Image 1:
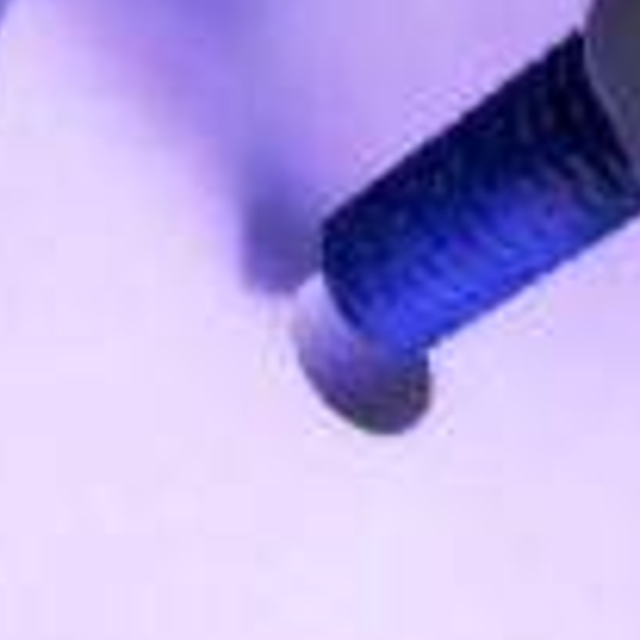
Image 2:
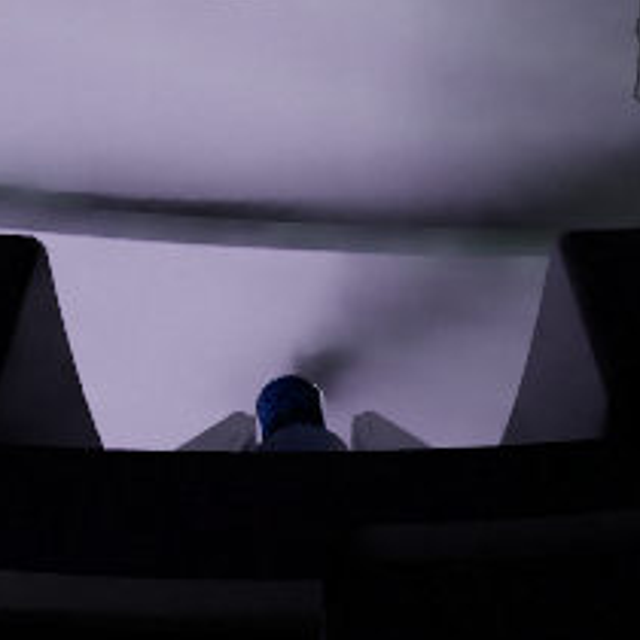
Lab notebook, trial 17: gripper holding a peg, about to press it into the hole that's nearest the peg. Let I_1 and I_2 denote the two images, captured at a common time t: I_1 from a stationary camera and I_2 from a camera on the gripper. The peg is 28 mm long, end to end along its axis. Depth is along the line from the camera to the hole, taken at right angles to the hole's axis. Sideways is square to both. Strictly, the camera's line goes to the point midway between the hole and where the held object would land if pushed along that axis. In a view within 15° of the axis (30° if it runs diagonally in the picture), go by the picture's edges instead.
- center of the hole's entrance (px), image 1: (364, 351)
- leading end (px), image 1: (377, 283)
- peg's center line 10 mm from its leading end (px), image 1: (527, 179)
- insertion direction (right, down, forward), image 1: [-0.65, 0.38, 0.65]
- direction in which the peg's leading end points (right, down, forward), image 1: [-0.68, 0.37, 0.63]
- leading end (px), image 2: (288, 400)
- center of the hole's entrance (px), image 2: (290, 407)
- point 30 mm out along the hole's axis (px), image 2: (308, 505)
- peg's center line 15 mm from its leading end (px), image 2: (297, 450)
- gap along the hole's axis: 5.2 mm
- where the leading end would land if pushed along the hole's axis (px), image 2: (285, 386)
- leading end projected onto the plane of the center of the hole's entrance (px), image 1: (312, 332)
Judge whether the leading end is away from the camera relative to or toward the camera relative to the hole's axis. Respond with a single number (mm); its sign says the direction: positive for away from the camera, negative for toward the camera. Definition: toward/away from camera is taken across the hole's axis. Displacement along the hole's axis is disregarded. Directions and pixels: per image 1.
-2.3
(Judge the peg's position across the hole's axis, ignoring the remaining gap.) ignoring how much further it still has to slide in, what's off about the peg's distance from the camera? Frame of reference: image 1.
it's too close
